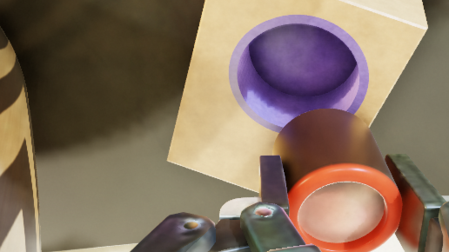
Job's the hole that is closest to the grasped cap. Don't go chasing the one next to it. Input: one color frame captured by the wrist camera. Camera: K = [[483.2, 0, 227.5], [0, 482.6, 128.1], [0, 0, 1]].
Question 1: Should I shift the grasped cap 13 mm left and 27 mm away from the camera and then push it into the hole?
No. That move goes the wrong way. Swing the grasped cap's back end 10.6° left and 7.4° away from the camera, pivoting on its leading end. Shift the grasped cap 13 mm left and 27 mm towards the camera. Then guide it straight in.
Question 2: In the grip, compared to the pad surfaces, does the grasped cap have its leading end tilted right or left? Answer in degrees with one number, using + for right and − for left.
0.9
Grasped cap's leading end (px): (323,152)
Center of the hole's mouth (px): (296,80)
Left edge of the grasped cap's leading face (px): (271,150)
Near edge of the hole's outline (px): (303,23)
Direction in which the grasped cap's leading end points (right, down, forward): [0.03, -0.51, 0.86]
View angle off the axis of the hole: 32.0°
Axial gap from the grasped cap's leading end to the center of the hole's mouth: 5 mm
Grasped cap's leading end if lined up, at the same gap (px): (295,87)
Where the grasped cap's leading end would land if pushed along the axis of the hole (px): (324,144)
